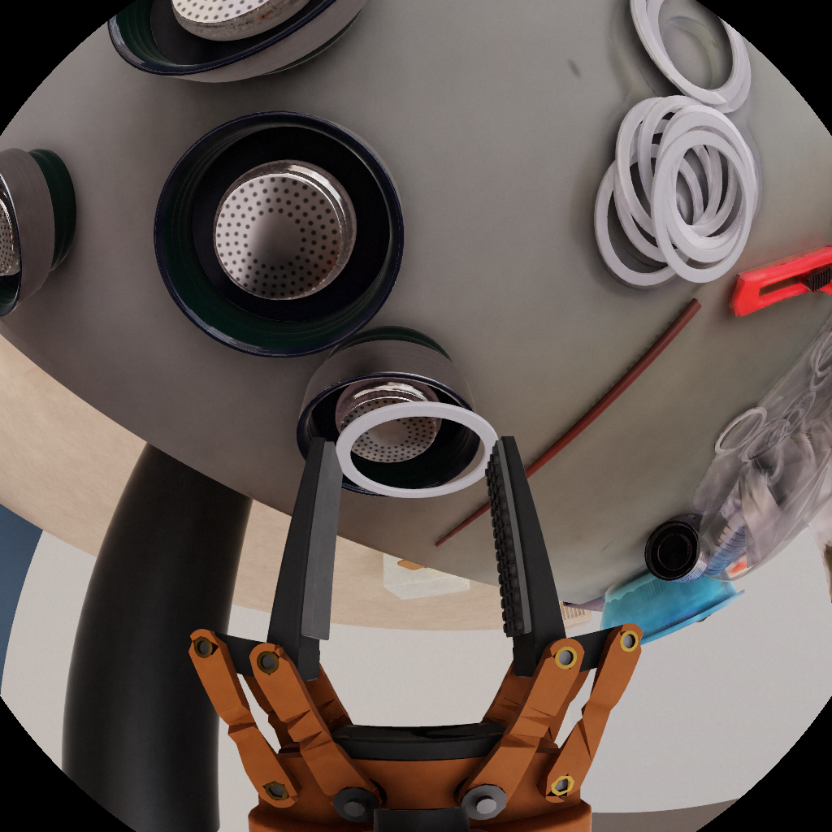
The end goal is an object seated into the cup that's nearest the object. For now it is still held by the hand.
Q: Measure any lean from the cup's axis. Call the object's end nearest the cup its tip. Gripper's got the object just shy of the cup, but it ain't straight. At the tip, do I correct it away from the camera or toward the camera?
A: Away
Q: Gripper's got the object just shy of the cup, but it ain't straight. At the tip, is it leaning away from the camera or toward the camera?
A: Toward
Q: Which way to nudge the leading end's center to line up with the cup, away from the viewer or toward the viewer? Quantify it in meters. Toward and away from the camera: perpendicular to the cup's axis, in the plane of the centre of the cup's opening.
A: 0.000 m
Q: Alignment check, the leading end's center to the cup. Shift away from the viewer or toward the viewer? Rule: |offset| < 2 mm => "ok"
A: ok
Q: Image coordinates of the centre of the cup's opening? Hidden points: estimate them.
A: (388, 447)
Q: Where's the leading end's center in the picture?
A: (417, 456)
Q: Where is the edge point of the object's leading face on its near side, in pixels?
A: (418, 400)
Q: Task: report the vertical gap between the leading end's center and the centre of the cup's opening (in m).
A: 0.004 m
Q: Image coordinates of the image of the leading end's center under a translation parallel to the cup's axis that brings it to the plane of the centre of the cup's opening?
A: (417, 447)
